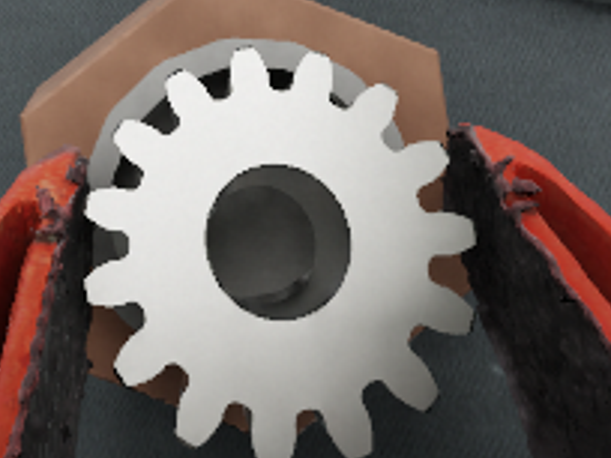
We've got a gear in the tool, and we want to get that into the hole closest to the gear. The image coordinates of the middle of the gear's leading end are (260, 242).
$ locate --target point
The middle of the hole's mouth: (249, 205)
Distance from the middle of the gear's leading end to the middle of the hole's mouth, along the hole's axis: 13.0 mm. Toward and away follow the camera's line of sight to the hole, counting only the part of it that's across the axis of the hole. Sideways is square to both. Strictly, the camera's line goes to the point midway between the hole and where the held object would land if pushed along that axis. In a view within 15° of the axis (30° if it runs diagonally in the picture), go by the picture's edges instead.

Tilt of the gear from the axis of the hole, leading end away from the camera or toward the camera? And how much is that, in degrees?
Away, 22 deg

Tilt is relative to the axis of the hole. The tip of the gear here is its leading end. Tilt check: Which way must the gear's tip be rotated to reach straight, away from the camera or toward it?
The tip must be rotated 22° toward the camera.

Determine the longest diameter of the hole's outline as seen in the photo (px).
281 px

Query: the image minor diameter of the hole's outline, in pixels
272 px

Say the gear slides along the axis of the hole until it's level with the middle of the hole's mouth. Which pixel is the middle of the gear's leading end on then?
(246, 209)

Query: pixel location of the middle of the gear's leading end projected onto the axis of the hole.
(264, 238)
